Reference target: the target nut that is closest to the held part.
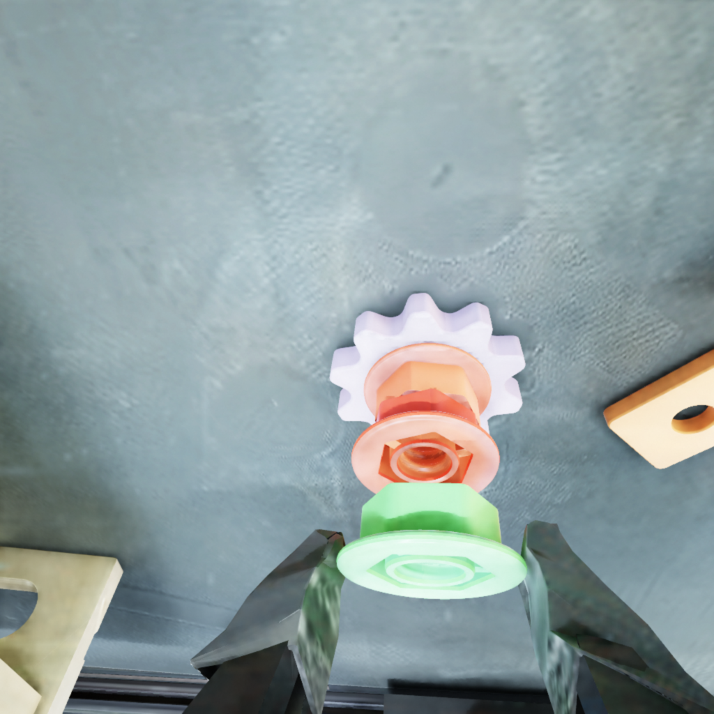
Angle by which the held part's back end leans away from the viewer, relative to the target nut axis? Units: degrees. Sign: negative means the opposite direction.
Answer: 10
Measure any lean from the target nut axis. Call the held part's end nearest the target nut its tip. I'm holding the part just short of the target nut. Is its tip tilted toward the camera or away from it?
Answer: Toward the camera.
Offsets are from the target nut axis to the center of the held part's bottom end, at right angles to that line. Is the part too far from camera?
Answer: No
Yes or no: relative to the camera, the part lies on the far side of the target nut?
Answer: No
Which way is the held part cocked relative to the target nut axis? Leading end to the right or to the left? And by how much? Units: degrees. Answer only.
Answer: 1° right
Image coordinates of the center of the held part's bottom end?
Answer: (428, 508)
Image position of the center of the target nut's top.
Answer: (424, 466)
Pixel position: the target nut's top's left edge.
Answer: (351, 467)
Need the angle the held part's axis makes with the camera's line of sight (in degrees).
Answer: 67
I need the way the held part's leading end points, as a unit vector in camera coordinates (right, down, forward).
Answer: [0.08, -0.78, 0.63]
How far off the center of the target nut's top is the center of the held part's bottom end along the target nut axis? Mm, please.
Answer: 17.3 mm
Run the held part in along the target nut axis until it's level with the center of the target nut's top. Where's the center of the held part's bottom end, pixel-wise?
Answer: (426, 441)
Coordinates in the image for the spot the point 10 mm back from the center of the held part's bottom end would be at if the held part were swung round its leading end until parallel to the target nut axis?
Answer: (430, 556)
